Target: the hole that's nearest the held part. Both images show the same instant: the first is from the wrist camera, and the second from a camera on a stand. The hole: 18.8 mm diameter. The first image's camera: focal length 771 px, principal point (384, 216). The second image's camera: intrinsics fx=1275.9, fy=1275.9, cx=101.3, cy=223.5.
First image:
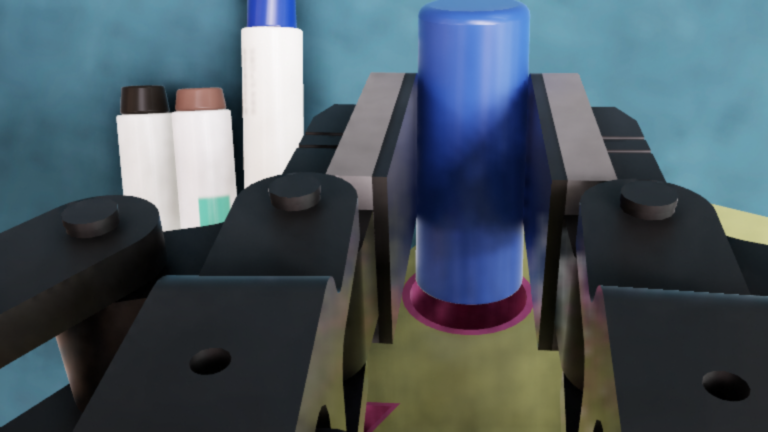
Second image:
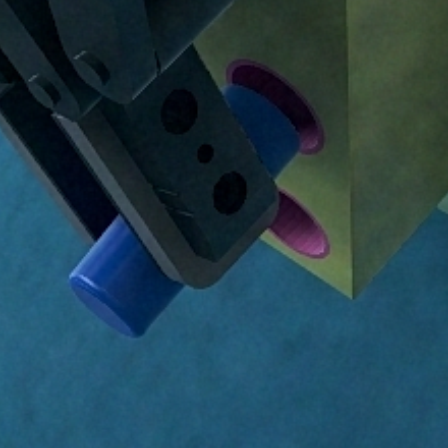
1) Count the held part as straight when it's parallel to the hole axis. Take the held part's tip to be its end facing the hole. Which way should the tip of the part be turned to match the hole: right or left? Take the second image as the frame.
Right
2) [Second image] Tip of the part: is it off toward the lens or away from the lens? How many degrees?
Toward the lens, 3°
